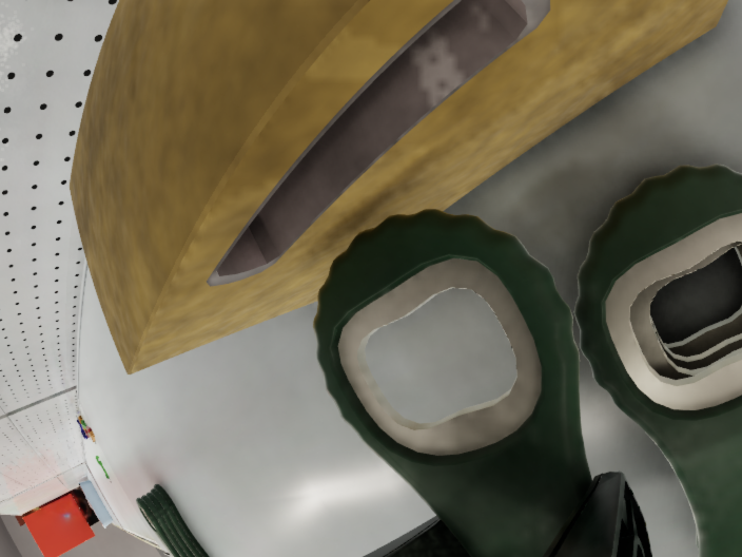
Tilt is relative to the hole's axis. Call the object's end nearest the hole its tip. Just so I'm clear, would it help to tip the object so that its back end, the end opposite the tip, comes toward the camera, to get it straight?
No
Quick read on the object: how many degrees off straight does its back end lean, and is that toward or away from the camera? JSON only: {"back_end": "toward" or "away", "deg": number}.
{"back_end": "toward", "deg": 2}
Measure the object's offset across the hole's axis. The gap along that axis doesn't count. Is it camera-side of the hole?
No.
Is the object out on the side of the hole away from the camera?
Yes
